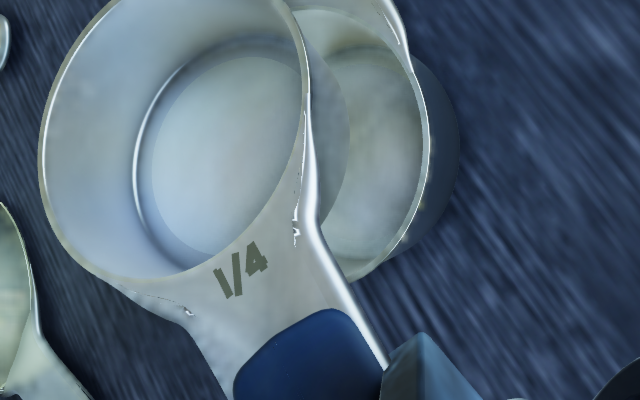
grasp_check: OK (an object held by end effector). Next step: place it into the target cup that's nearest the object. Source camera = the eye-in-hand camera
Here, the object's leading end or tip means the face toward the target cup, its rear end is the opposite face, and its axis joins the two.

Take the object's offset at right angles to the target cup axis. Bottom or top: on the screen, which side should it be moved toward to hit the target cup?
top
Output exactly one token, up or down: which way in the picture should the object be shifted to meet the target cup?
up
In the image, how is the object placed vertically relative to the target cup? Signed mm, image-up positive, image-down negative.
-2 mm
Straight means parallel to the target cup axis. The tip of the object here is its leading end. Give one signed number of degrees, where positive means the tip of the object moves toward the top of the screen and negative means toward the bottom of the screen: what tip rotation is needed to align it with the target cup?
14
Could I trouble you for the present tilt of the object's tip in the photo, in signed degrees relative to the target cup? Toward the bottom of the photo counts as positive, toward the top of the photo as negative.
+14°
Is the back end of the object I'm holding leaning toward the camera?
Yes.
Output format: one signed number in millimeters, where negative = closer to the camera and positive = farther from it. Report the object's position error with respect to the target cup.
5
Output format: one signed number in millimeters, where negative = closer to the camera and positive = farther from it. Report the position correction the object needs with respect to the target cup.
-5
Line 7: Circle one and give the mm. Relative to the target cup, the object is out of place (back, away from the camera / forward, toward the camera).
Back, away from the camera, 5 mm
